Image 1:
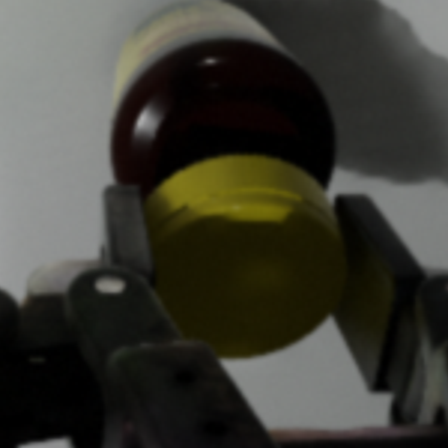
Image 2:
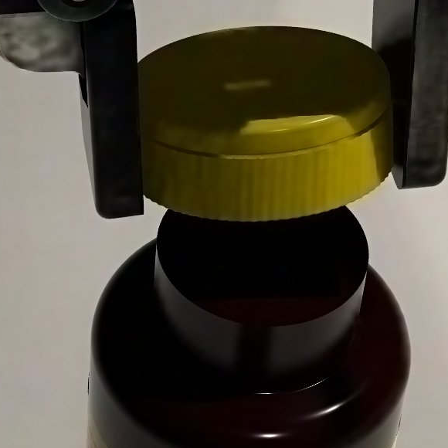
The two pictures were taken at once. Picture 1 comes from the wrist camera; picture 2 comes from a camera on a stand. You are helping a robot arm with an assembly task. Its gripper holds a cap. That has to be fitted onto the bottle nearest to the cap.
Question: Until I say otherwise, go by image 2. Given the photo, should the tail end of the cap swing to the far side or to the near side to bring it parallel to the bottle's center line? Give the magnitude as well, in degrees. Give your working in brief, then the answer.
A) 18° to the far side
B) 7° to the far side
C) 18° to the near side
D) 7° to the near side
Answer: Leading end at x=259, y=161
10 mm back along its center line: x=257, y=100
If it were straight, that would be at x=265, y=113
The difference has a component of 14.1 px to the far side
At about 4.58 px/mm, that's 14.1 / 4.58 = 3.1 mm
Its tail end leans asin(3.1 / 10) = 18° that way, so its leading end points to the near side
=> C

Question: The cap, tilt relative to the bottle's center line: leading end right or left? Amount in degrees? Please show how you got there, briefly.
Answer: Leading end at x=259, y=161
10 mm back along its center line: x=257, y=100
If it were straight, that would be at x=265, y=113
The difference has a component of 9.8 px left
At about 6.8 px/mm, that's 9.8 / 6.8 = 1.4 mm
Its tail end leans asin(1.4 / 10) = 8° that way, so its leading end points right
=> 8° right

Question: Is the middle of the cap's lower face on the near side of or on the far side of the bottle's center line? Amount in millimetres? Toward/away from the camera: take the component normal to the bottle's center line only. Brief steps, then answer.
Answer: Image 2: leading end at x=259, y=161, bottle at x=262, y=246
Image 1: leading end at x=233, y=238, bottle at x=234, y=180
Let g be the gap along the axis, d the offset away from image 2's camera, and s the offset to the right in image 2
s ≈ -1.9 mm
In image 2 it looks 12.6 mm out along the axis: 0.69 g + 0.72 d = 12.6
In image 1 it looks -4.0 mm across the axis (right is positive): -0.62 d - 0.78 s = -4.0
Solving: g = 9.0 mm, d = 8.8 mm
=> 8.8 mm to the far side
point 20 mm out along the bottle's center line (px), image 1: x=246, y=213
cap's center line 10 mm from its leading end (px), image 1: x=240, y=273
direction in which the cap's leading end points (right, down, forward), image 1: [-0.01, -0.60, 0.80]
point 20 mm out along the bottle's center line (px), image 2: x=274, y=150
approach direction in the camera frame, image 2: [-0.03, 0.68, 0.74]
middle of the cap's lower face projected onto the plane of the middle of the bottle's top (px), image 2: x=255, y=203
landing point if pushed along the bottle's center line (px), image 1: x=229, y=222

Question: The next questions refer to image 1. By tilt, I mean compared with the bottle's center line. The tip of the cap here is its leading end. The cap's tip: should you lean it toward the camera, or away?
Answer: away

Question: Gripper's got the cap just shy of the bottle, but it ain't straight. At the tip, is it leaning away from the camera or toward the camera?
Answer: Toward
